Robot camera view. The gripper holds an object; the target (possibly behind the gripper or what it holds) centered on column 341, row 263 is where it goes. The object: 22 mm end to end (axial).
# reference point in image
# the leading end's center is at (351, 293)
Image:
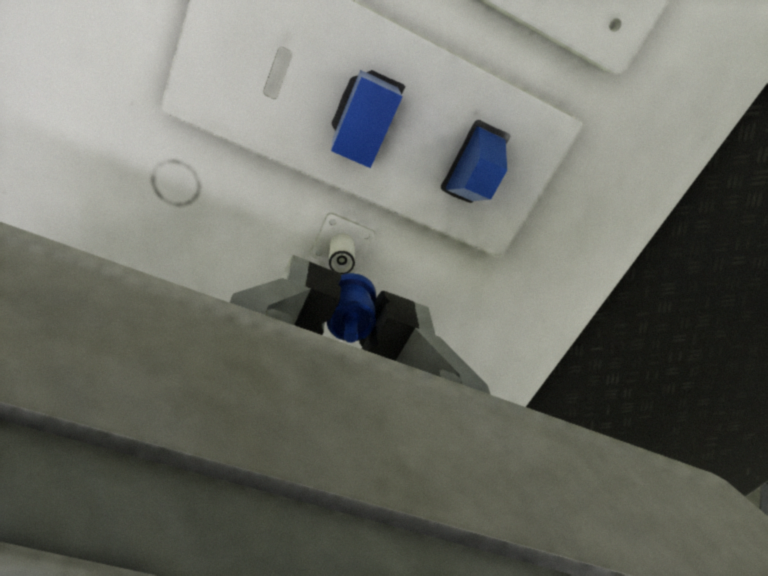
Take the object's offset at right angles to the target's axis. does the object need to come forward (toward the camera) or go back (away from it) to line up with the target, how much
forward, 2.2 mm
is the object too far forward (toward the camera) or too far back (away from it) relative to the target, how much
too far back, 2.2 mm
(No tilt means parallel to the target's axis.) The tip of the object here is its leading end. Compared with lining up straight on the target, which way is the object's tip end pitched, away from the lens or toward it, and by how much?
Toward the lens, 2°
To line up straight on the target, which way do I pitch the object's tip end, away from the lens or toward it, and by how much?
Away from the lens, 2°
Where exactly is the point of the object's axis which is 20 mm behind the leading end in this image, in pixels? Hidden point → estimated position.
(351, 333)
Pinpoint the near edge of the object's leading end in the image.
(351, 272)
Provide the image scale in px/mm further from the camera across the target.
2.8
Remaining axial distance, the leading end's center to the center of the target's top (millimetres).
16.4 mm
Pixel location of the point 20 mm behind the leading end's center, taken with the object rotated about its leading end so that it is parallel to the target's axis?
(351, 330)
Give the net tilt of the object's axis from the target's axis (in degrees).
2°
